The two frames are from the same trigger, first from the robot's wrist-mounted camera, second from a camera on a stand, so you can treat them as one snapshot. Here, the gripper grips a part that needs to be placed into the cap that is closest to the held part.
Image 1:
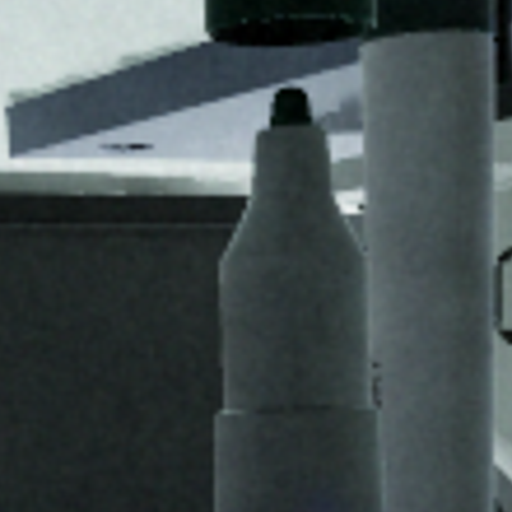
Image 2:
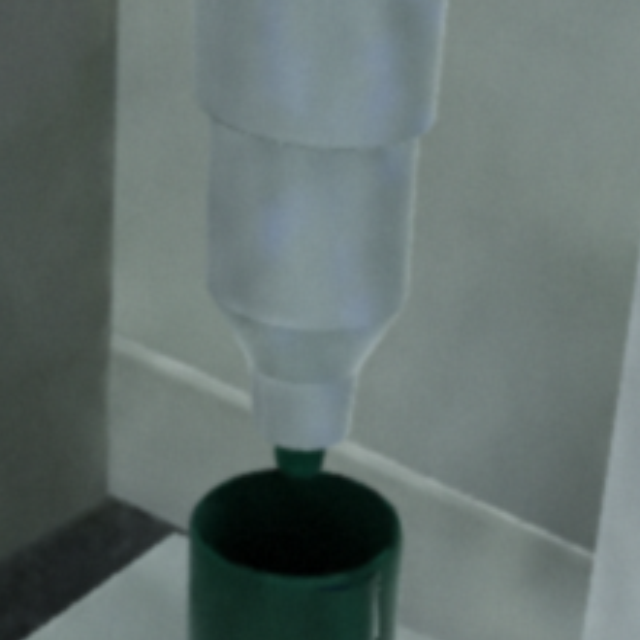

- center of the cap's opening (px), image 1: (290, 30)
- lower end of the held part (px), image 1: (289, 86)
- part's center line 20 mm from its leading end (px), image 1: (295, 304)
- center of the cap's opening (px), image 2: (298, 523)
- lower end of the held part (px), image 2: (298, 475)
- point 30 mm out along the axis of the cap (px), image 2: (324, 179)
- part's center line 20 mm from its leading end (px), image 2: (311, 236)
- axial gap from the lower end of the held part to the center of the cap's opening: 5 mm
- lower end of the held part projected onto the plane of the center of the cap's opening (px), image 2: (294, 527)
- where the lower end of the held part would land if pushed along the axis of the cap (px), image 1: (287, 31)
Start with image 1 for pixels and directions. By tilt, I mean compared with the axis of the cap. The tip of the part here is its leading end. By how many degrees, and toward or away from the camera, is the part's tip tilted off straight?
4.1 degrees, away from the camera.
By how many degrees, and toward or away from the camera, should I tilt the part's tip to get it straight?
4.1 degrees, toward the camera.
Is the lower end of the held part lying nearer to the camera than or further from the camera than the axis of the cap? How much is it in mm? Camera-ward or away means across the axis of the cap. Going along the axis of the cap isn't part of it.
0 mm
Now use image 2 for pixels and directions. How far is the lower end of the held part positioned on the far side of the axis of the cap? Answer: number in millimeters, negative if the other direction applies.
0
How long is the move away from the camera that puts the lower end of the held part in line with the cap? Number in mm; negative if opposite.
0
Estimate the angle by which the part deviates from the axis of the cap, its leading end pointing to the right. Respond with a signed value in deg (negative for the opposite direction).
+0.9
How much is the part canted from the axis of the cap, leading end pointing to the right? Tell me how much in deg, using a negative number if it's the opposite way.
+0.9
